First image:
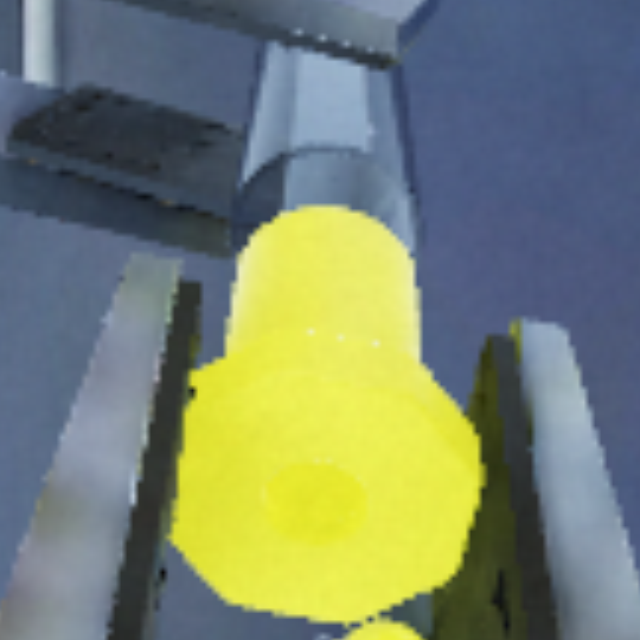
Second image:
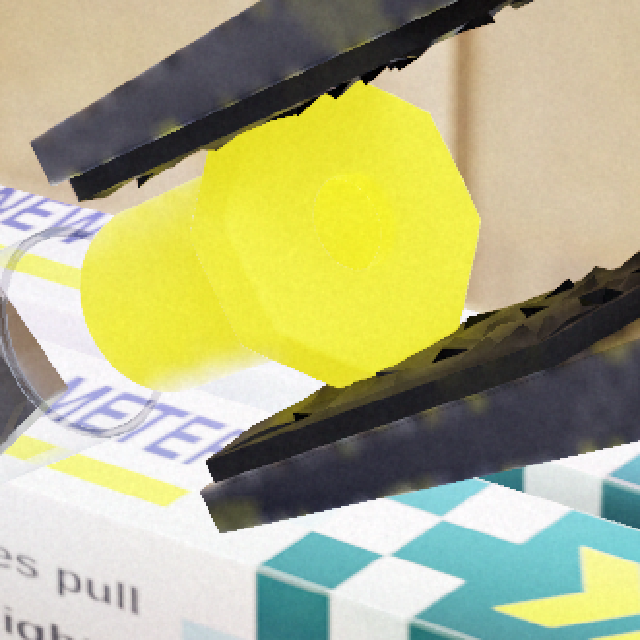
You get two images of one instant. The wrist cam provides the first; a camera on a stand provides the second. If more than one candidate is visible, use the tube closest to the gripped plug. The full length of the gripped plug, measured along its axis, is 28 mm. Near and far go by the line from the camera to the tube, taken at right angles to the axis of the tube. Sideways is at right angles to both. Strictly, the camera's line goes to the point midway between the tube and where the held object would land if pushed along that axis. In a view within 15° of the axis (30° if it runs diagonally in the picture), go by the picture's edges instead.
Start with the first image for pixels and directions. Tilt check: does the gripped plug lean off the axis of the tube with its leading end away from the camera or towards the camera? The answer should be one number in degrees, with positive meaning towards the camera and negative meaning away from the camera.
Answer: +9
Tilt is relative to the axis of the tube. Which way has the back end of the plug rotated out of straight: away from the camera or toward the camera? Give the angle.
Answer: Away from the camera, 9°
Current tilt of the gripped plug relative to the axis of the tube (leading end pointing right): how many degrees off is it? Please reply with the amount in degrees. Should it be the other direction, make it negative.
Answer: +1
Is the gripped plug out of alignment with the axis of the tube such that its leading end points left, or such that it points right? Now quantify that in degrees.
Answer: Right, 1°
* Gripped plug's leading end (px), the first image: (325, 279)
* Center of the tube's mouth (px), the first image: (326, 235)
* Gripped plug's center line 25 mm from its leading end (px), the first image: (316, 471)
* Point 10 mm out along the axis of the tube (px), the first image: (325, 282)
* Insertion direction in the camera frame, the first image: [0.07, -0.25, 0.96]
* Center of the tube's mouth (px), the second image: (86, 330)
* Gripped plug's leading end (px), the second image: (158, 300)
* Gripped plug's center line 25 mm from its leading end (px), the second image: (330, 230)
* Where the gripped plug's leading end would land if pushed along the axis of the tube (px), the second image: (86, 331)
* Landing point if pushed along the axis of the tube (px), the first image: (326, 235)
